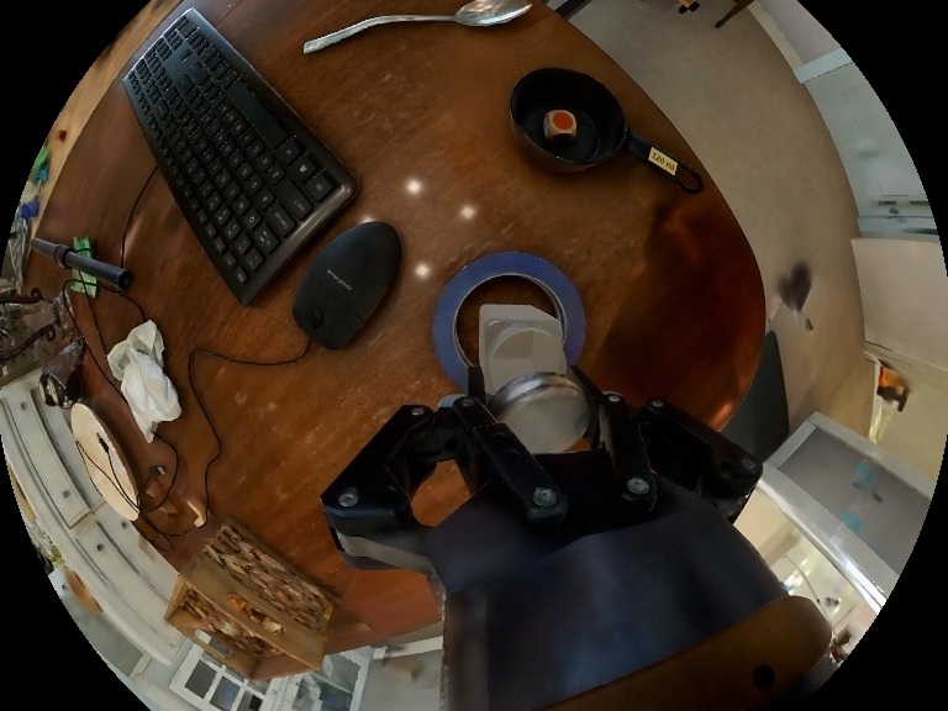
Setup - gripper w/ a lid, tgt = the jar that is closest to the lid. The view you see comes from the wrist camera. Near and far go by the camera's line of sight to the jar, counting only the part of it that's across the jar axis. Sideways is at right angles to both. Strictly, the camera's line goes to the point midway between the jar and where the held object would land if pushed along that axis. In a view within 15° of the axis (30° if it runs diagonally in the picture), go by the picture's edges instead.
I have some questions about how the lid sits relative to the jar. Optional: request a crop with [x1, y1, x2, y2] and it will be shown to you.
[410, 300, 640, 530]
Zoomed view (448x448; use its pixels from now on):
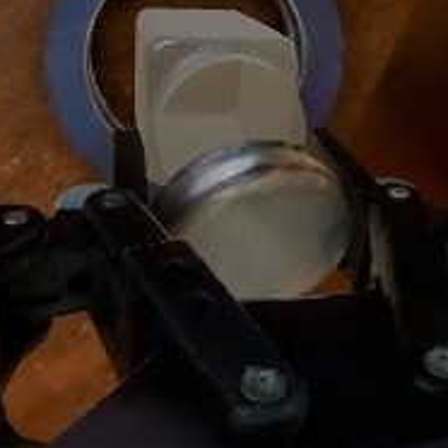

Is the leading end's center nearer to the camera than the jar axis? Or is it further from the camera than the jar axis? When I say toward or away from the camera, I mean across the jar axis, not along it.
Further

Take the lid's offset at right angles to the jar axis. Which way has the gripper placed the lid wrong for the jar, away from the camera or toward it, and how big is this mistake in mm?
Away from the camera, 14.0 mm.

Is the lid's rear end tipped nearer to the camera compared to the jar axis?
No

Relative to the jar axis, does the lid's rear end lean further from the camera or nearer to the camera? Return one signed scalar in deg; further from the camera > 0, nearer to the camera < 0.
19.5
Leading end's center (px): (245, 218)
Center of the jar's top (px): (233, 135)
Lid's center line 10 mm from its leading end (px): (255, 250)
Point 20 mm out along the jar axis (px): (249, 162)
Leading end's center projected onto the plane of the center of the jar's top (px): (235, 195)
